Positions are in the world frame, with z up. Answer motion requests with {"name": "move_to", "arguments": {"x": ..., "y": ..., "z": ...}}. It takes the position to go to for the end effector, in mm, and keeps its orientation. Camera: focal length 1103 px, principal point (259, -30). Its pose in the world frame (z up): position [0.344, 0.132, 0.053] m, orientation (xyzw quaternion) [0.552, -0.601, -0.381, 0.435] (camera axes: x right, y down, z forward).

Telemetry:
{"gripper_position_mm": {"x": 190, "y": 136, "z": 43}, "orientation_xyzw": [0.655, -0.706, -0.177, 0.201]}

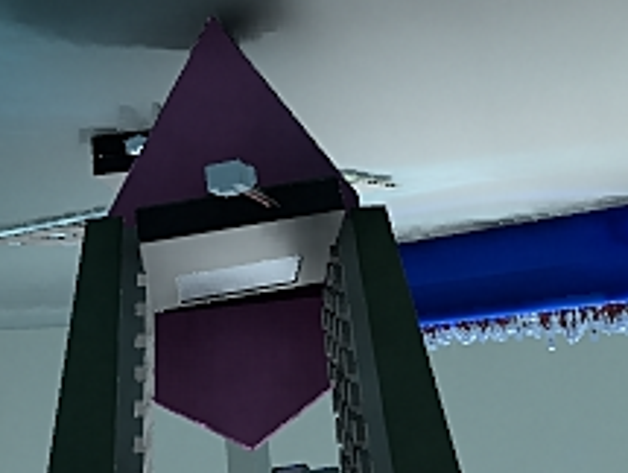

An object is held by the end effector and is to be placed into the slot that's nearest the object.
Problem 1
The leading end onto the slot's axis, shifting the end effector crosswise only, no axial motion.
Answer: {"name": "move_to", "arguments": {"x": 190, "y": 136, "z": 43}}
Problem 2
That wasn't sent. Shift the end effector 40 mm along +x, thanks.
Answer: {"name": "move_to", "arguments": {"x": 230, "y": 136, "z": 43}}
